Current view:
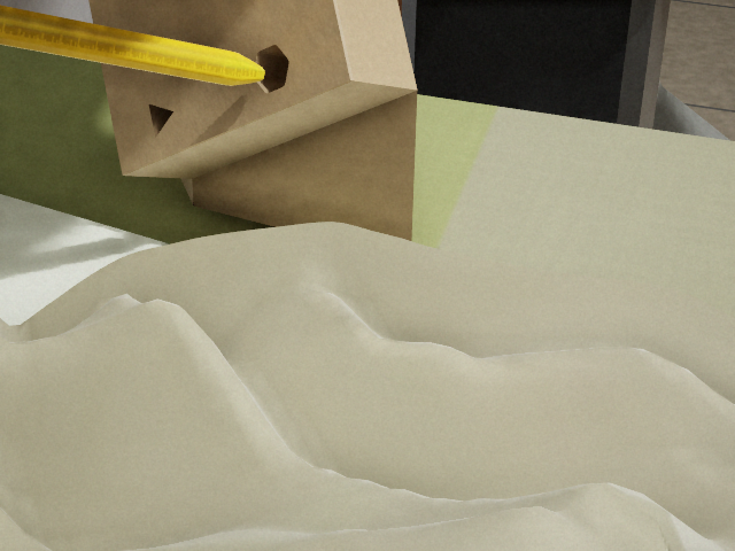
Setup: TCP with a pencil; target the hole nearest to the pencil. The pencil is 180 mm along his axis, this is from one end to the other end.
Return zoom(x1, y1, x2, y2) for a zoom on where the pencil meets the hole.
zoom(150, 0, 340, 190)
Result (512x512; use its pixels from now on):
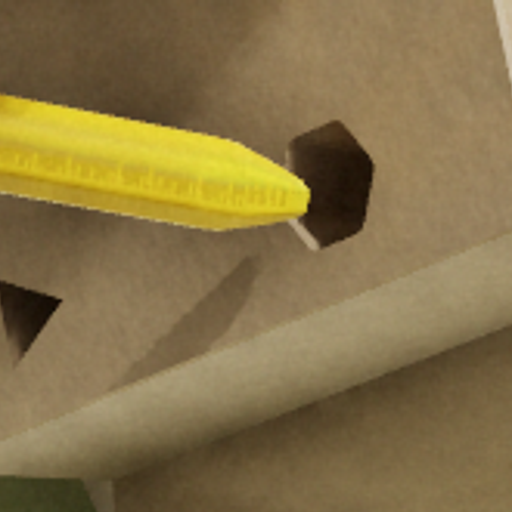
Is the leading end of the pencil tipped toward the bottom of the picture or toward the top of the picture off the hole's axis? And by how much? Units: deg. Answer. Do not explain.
2° down
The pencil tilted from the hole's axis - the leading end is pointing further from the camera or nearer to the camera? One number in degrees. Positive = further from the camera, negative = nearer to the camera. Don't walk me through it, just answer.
-14
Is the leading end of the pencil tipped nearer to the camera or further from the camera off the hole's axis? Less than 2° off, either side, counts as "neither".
nearer
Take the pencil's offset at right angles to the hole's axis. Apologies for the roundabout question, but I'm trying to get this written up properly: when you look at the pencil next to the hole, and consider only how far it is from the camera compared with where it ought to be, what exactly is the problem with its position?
It's too far from the camera
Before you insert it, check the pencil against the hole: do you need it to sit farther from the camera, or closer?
Closer
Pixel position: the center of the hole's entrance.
[325, 185]
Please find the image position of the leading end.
[301, 200]
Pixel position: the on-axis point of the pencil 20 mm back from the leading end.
[107, 163]
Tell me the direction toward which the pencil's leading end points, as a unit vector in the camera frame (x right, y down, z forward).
[0.76, 0.06, 0.65]
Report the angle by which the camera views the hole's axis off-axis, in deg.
40
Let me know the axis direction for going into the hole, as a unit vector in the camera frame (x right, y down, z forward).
[0.59, -0.02, 0.81]
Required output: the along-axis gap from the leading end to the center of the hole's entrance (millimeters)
1.7
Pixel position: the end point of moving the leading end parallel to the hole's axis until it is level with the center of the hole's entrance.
[313, 202]
